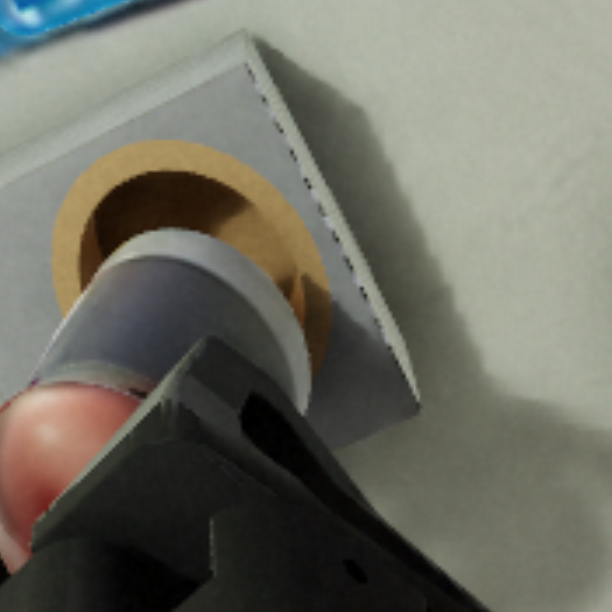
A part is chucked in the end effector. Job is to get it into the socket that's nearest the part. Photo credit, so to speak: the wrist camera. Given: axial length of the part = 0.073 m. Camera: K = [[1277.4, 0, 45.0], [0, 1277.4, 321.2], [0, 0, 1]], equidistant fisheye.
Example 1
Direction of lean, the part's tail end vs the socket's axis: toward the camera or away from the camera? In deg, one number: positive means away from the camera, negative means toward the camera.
-3

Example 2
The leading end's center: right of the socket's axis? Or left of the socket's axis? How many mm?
2.2 mm right

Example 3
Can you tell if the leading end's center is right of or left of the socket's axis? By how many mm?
2.2 mm right
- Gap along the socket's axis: 12.9 mm

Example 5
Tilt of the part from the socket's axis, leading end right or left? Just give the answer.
Right

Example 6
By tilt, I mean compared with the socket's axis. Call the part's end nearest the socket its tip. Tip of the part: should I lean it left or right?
Left.
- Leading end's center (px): (198, 352)

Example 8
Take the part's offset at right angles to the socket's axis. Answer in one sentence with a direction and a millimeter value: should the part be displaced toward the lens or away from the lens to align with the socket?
It should be displaced 6.7 mm toward the lens.
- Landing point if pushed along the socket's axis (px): (200, 324)
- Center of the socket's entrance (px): (192, 291)
